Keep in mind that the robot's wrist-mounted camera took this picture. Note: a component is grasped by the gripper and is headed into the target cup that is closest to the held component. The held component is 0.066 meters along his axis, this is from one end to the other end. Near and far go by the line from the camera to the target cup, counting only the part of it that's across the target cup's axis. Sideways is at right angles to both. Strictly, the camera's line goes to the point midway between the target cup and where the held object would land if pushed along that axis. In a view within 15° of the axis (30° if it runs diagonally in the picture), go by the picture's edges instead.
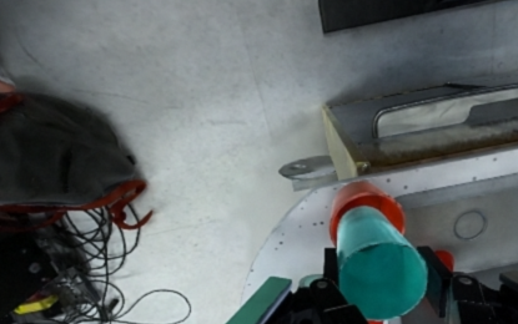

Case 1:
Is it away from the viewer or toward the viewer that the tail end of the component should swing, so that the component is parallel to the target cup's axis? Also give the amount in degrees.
Away, 5°

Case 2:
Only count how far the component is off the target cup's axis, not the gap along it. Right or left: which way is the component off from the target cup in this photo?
It's off to the left.

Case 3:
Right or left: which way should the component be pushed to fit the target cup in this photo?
It should be pushed to the right.

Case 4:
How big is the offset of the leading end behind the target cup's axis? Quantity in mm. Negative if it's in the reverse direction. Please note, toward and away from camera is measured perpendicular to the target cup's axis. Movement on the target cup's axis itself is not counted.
-4.3

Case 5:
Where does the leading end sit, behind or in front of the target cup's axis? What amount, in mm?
In front, 4.3 mm

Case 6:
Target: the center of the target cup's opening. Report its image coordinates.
(368, 228)

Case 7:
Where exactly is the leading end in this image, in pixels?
(362, 229)

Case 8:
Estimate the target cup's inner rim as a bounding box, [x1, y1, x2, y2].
[332, 195, 403, 258]

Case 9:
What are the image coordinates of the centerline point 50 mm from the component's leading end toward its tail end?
(376, 266)

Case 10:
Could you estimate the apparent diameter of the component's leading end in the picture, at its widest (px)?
51 px

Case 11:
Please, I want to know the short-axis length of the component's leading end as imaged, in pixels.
45 px

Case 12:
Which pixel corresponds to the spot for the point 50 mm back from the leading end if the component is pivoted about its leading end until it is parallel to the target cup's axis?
(379, 272)

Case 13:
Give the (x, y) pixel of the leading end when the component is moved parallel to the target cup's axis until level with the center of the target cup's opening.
(361, 225)
